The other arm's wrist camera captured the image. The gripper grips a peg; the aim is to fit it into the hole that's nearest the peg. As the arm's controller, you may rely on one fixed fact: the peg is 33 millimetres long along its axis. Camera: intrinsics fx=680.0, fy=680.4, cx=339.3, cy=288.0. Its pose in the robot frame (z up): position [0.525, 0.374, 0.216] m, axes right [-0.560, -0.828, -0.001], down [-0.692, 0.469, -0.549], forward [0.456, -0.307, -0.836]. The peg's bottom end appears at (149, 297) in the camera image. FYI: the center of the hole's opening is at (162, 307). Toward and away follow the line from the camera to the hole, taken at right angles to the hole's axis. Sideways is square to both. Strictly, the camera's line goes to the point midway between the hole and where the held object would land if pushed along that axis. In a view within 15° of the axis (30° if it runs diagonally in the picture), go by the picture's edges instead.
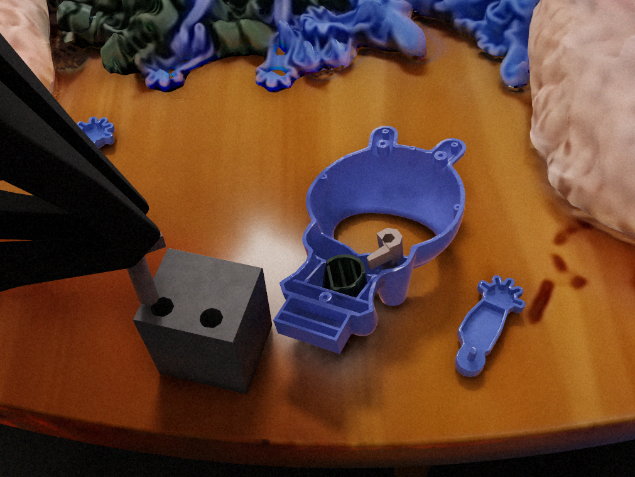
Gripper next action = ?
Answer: Move the peg 3 mm to the right and 3 mm nearer to the camera. Then slide it straight in.

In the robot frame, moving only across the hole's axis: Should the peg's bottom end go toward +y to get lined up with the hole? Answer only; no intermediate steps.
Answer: no

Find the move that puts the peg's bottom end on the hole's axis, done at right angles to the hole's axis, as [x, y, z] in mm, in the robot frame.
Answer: [-3.2, -2.4, 0.0]

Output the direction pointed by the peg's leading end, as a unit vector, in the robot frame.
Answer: [-0.01, 0.03, -1.00]
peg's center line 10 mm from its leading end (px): (142, 279)
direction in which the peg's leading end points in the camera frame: [-0.02, 0.57, 0.82]

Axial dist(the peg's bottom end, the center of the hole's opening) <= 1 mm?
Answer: no
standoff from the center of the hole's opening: 3 mm
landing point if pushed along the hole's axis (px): (151, 303)
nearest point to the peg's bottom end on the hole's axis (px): (160, 301)
